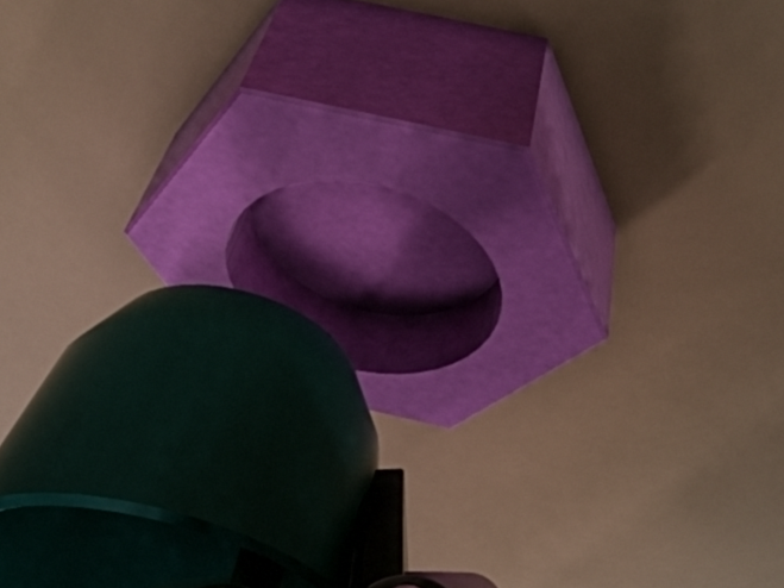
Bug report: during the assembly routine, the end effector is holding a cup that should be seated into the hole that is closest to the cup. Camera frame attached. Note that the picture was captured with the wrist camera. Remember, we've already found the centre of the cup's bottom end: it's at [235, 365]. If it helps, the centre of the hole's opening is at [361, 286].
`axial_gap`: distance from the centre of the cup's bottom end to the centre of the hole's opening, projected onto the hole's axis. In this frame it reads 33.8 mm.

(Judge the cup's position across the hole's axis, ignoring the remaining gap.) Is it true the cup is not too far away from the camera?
Yes
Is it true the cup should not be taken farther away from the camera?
No
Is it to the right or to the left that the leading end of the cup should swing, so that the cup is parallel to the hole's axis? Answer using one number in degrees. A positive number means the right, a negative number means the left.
2.3
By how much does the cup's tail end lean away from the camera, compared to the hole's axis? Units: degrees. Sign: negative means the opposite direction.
1.4
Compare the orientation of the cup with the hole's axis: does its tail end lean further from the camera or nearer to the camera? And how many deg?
Further, 1.4°
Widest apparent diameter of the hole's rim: 283 px
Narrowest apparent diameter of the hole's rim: 185 px
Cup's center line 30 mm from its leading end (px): [186, 517]
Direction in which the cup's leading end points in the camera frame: [0.17, -0.76, 0.62]
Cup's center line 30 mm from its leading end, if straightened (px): [179, 513]
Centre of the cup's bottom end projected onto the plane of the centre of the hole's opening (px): [285, 232]
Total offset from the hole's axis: 19.8 mm
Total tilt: 2.7°
